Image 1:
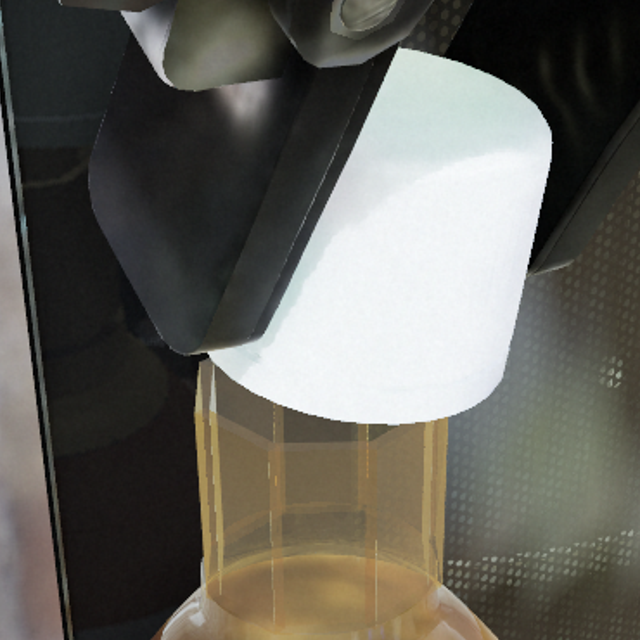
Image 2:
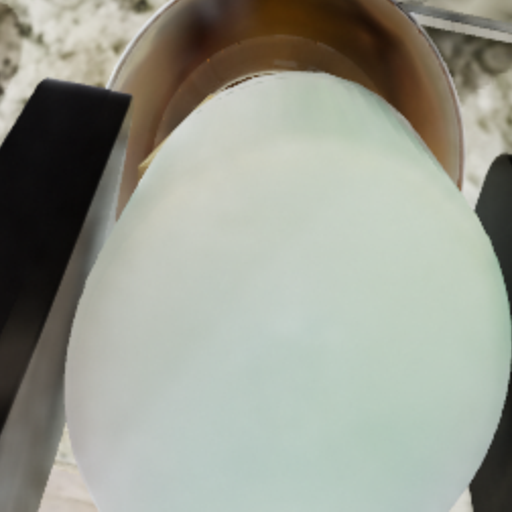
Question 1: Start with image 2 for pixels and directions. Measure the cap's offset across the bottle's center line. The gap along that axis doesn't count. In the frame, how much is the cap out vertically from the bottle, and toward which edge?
0.9 mm, toward the bottom edge
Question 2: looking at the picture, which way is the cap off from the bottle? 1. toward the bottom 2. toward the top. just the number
1
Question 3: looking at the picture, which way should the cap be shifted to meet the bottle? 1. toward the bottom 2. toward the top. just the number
2
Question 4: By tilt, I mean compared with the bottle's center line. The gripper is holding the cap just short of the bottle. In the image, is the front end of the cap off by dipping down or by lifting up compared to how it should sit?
up
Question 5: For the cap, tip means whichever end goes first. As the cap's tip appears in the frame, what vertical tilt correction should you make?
Tip tilted down
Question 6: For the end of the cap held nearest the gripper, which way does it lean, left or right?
right
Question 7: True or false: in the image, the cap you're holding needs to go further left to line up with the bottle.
True
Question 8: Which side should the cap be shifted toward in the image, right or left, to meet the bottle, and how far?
Left, 3.5 mm
